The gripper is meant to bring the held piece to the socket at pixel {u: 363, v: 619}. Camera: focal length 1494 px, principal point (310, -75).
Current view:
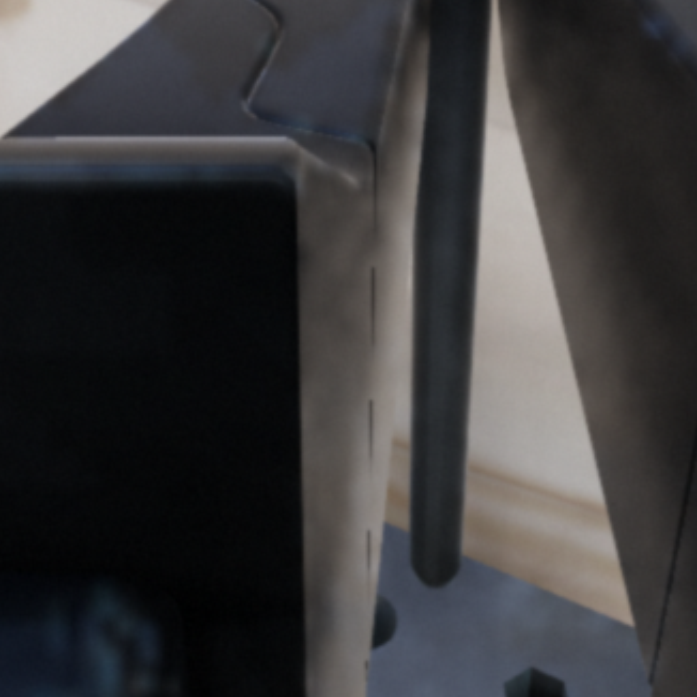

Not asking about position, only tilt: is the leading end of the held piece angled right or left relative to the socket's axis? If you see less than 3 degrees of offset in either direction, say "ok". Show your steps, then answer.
Leading end at (435, 577)
50 mm back along its center line: (447, 136)
If it were straight, that would be at (459, 138)
The difference has a component of 11.8 px left
At about 12.68 px/mm, that's 11.8 / 12.68 = 0.9 mm
Its rear end leans asin(0.9 / 50) = 1° that way, so its leading end points right
So: ok

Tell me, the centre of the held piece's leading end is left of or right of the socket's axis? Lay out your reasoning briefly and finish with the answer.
Leading end at (435, 577), socket at (363, 619)
Gap along the axis ≈ 6.9 mm
Pushed straight in, it lands at (432, 627)
Its miss has a component of 69.1 px right
Scale that way ≈ 10.38 px/mm
Offset = 69.1 / 10.38 = 6.7 mm
So: Right

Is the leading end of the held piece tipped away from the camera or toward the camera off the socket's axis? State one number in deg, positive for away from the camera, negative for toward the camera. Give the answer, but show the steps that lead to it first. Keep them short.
If it were straight, the held piece would be seen about 40° from end-on
It's seen about 40° from end-on
Its rear end leans 40 - 40 = 0°
So: 0

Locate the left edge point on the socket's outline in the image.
(329, 617)

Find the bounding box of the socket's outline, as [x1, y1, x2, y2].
[329, 591, 397, 649]

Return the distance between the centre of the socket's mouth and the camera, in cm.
16.0 cm

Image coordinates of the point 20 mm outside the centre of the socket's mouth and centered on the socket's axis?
(367, 469)

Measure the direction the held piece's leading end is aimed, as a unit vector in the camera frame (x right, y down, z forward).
[0.02, 0.89, 0.45]
